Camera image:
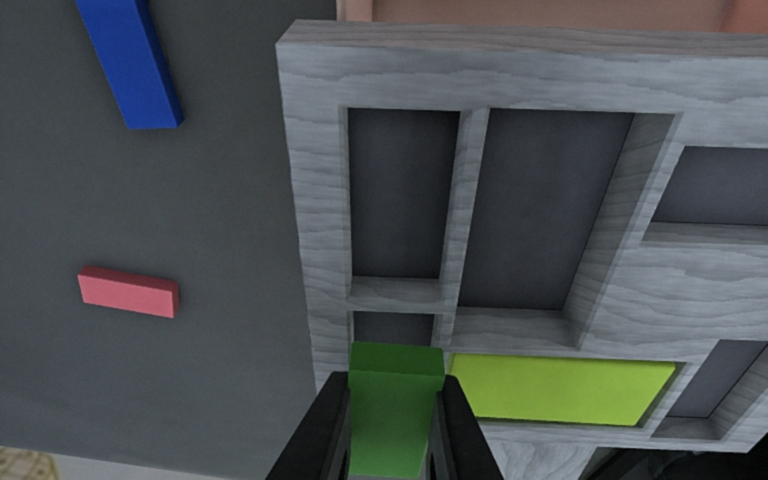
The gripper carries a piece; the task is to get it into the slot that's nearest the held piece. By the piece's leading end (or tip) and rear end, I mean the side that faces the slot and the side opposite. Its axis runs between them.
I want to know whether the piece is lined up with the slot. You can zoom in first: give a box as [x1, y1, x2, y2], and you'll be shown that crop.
[260, 200, 540, 480]
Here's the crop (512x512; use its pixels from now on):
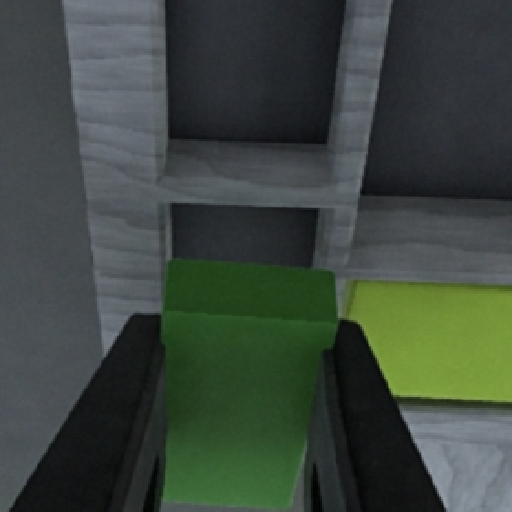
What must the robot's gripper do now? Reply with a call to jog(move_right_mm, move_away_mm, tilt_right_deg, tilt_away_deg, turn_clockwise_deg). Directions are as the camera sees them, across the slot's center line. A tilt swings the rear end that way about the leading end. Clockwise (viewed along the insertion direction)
jog(0.5, 7.1, 0, 0, -3)
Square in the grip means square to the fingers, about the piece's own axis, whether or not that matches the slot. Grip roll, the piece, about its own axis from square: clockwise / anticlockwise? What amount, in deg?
2.4° clockwise
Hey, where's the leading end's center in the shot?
x=236, y=369
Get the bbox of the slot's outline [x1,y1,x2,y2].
[162, 205, 331, 406]
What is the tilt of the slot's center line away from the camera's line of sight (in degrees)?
53.8
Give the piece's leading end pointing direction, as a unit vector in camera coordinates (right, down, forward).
[0.03, -0.61, 0.79]
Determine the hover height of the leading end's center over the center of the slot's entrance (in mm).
13
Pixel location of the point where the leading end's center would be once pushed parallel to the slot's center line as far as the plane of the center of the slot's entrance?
x=238, y=286
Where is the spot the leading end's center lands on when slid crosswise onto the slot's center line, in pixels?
x=238, y=400
